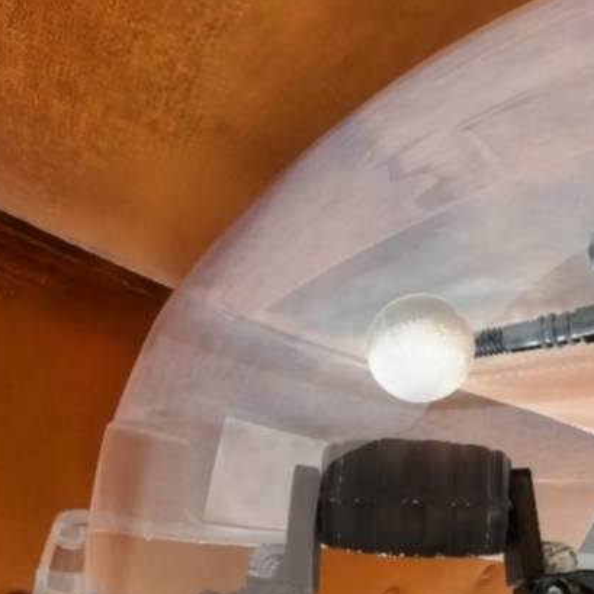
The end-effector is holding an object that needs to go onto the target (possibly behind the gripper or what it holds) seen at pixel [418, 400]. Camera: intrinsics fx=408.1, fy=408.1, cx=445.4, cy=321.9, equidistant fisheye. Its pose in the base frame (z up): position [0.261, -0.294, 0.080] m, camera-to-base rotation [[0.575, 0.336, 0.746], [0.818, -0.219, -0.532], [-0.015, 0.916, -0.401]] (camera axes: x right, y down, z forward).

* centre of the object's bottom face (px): [416, 457]
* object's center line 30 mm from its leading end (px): [413, 547]
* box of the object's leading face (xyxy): [323, 436, 510, 470]
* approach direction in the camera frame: [0.01, -0.92, 0.40]
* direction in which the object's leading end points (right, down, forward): [0.02, -0.87, 0.49]
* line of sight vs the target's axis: 77°
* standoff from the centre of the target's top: 18 mm
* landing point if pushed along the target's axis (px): [418, 404]
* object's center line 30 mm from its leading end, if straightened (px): [414, 547]
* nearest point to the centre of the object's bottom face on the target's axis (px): [416, 455]
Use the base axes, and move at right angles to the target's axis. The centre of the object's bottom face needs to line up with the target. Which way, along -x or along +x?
-x
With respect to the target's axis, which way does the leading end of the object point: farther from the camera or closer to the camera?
farther
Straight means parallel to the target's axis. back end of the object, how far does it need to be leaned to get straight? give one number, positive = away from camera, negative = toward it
+5°
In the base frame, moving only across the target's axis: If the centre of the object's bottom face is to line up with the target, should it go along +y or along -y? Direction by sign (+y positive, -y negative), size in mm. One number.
4
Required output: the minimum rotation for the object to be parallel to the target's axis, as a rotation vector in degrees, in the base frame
[3, 5, 0]
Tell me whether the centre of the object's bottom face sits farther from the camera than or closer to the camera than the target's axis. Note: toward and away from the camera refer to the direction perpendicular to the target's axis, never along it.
farther
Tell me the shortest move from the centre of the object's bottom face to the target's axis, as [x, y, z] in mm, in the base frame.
[-4.8, 3.9, 0.0]
